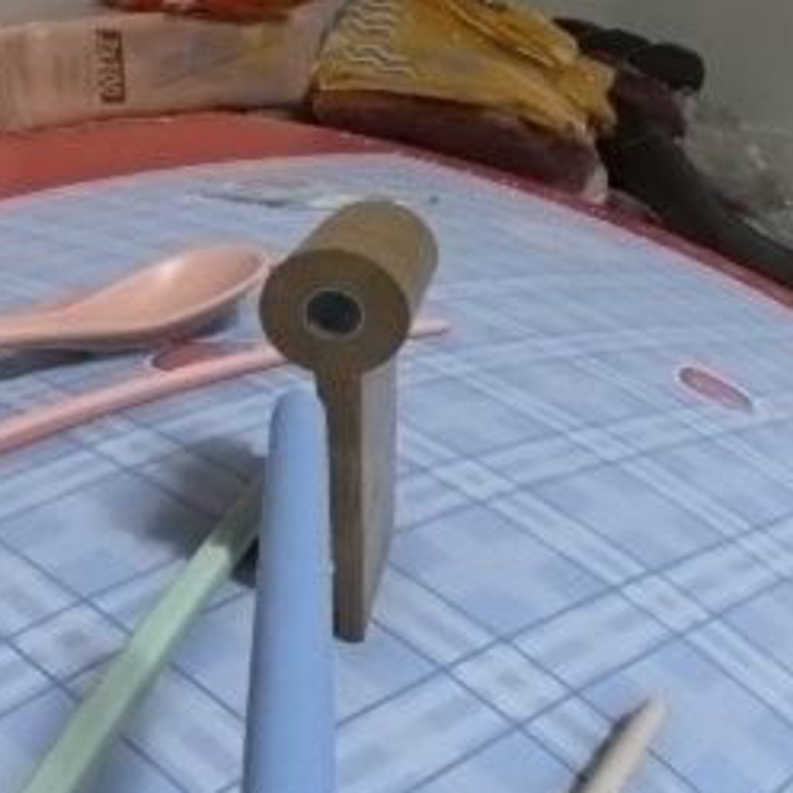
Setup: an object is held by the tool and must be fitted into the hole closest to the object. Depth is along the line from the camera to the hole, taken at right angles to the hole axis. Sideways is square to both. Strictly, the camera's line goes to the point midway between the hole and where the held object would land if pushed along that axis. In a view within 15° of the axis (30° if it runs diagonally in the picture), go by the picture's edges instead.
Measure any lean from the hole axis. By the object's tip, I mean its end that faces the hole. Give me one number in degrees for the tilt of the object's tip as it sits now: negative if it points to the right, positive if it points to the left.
+11°
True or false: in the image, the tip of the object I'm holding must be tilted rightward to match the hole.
True
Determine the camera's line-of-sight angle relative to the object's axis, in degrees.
25 deg
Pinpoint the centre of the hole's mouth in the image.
[333, 314]
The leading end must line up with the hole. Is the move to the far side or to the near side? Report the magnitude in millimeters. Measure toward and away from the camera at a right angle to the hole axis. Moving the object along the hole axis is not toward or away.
far side, 3.2 mm
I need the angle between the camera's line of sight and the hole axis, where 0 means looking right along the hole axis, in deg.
20 deg
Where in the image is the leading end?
[299, 394]
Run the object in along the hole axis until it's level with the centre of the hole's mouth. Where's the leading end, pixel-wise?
[356, 302]
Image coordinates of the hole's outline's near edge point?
[346, 294]
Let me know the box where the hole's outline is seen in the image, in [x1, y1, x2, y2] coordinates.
[305, 290, 361, 337]
